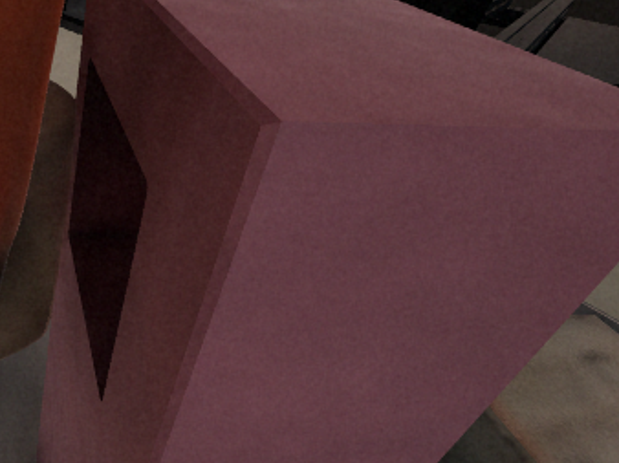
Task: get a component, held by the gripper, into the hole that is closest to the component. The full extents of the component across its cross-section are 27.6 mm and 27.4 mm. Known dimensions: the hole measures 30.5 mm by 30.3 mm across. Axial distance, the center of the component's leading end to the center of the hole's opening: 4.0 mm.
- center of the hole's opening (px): [95, 217]
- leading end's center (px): [62, 214]
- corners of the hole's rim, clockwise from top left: [89, 54], [149, 185], [101, 405], [67, 233]
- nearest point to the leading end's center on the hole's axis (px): [62, 217]
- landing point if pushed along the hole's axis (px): [94, 214]
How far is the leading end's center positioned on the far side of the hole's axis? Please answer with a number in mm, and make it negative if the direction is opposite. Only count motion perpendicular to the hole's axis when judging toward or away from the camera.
0.1
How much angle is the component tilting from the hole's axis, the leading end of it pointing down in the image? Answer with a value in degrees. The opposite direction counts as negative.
7
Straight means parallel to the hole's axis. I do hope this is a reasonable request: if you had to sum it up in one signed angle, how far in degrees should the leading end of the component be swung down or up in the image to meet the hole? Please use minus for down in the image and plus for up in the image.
+7°
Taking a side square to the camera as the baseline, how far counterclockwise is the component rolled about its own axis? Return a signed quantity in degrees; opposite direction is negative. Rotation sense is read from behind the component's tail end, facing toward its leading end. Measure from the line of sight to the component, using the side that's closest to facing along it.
-35
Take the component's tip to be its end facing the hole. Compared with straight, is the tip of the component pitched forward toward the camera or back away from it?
The tip is pitched forward toward the camera.
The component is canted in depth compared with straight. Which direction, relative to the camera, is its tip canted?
Toward the camera
